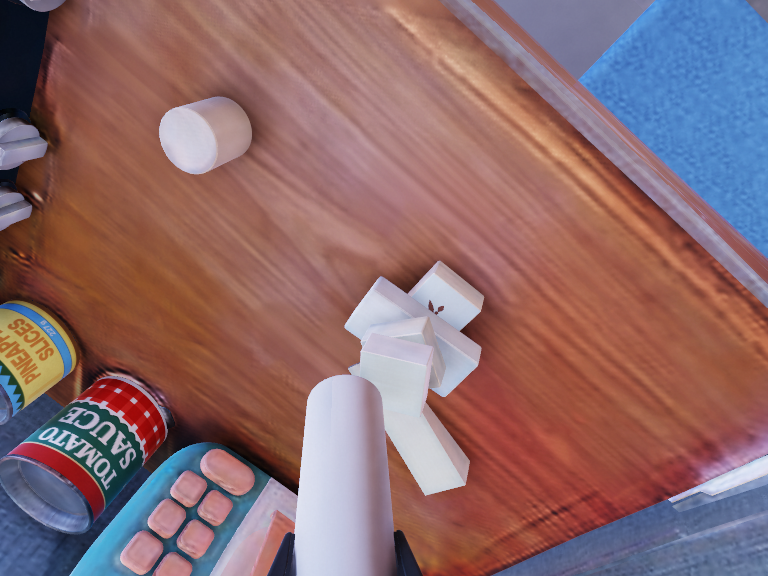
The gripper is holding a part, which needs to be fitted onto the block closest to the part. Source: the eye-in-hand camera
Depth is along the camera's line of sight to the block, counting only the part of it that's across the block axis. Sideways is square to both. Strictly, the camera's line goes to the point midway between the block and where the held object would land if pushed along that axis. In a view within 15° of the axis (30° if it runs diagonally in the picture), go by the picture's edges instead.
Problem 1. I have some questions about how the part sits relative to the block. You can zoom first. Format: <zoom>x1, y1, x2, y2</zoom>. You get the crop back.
<zoom>140, 216, 500, 576</zoom>
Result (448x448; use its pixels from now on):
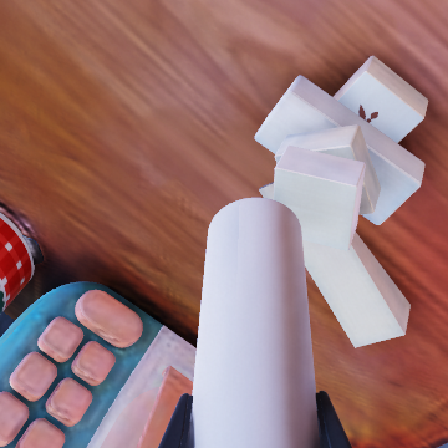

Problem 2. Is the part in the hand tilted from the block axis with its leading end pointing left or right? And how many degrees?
20° left

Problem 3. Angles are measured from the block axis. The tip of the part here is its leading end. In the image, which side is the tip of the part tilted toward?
Left

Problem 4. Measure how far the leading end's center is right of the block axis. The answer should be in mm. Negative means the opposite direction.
-14.1

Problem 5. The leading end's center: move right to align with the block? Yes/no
yes
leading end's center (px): [255, 232]
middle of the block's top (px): [312, 210]
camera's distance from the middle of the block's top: 22.5 cm
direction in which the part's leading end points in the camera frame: [-0.08, -0.49, 0.87]

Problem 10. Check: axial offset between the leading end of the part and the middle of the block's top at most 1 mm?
no
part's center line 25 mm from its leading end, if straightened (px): [225, 289]
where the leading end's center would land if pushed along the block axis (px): [274, 196]
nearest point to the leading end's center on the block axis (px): [295, 249]
